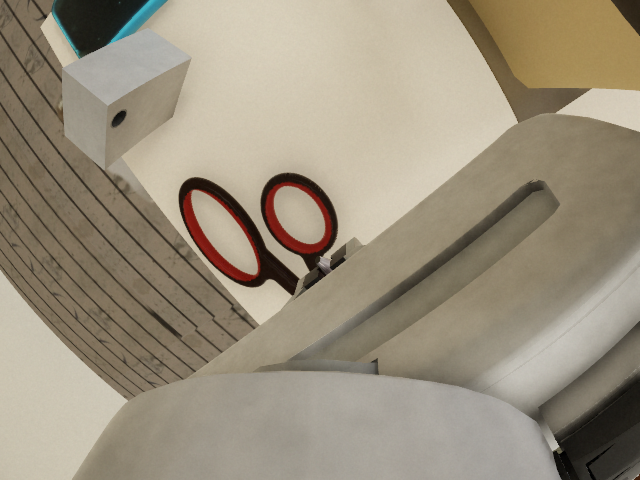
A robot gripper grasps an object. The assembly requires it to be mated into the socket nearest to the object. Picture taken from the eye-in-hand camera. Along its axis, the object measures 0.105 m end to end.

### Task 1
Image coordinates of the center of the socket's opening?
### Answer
(118, 118)
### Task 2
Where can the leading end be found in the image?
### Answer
(317, 259)
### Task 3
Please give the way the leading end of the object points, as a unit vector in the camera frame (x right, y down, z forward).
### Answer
[-0.60, -0.44, -0.66]
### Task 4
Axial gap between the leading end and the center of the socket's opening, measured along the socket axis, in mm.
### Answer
116.0 mm
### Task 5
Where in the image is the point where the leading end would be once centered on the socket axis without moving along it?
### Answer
(310, 266)
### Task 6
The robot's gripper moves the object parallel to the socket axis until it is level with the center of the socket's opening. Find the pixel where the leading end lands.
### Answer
(122, 109)
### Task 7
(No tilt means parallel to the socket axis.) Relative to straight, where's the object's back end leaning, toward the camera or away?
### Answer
It's leaning away from the camera.
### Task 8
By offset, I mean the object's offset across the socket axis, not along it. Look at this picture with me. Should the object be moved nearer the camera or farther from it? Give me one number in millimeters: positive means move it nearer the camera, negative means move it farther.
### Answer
-2.8 mm
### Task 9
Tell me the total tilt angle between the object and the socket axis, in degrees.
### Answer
30 deg
